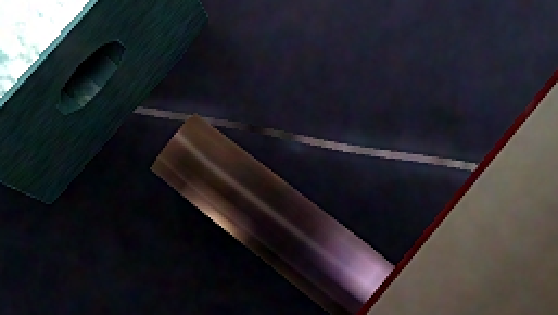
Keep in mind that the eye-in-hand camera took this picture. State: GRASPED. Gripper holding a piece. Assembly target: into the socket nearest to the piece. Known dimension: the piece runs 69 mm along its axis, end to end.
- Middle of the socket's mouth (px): (91, 77)
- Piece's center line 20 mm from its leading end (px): (283, 228)
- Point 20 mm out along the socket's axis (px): (197, 167)
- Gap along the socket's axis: 13.9 mm
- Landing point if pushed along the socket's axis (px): (102, 82)
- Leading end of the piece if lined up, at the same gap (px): (164, 139)
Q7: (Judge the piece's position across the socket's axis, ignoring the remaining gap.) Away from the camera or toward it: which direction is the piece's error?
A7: Away from the camera.
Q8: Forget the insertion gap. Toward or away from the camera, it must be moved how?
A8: Toward the camera
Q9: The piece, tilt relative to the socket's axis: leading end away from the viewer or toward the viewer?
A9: Toward
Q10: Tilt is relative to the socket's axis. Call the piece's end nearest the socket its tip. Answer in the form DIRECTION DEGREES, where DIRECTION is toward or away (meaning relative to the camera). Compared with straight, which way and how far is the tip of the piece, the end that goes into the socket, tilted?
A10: toward 9
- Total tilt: 10°
